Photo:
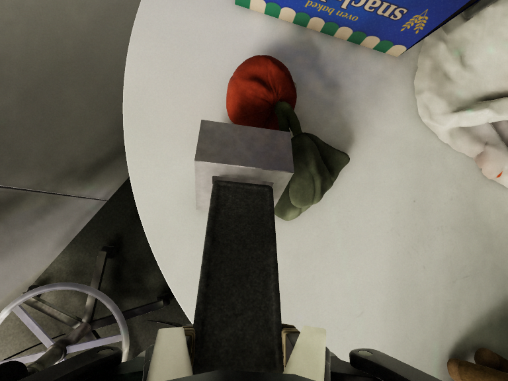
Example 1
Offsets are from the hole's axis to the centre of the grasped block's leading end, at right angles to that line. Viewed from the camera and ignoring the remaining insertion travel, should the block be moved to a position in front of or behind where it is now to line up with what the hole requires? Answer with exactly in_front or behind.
behind

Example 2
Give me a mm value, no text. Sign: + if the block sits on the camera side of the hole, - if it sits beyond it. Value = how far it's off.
3.3

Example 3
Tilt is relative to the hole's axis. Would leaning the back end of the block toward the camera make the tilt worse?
Yes

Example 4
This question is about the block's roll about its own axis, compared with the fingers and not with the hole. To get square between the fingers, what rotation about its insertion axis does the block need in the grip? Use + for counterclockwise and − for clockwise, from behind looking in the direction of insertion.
6.4°

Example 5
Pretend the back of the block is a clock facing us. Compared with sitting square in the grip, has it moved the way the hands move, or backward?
It has moved the way the hands move, 6.4°.
